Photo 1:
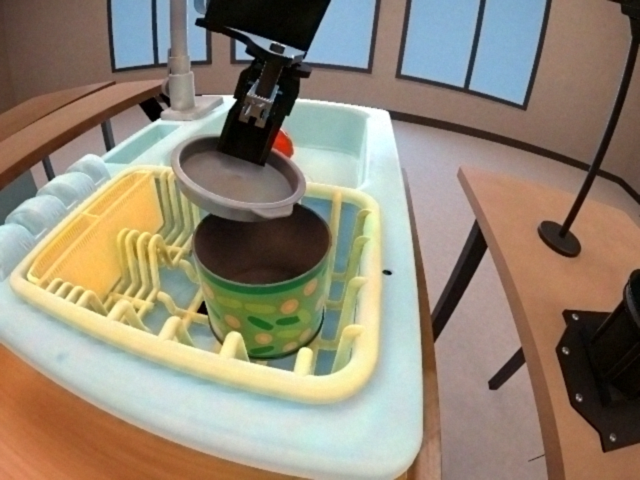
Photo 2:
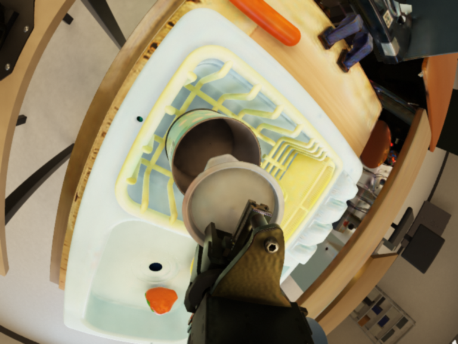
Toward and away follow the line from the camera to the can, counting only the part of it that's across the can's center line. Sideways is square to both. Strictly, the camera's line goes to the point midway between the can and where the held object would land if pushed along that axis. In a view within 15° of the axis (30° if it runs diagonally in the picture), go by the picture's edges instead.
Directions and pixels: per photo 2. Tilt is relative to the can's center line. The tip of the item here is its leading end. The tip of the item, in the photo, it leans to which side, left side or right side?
right

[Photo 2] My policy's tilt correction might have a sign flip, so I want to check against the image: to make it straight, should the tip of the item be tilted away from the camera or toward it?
The tip should be tilted toward the camera.

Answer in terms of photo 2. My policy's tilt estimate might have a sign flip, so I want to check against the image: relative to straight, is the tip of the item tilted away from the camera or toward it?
The tip is tilted away from the camera.

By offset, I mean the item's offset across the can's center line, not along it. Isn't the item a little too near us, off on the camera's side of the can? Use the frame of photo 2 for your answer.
No

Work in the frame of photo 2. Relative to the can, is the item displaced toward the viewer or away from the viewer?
Away from the viewer
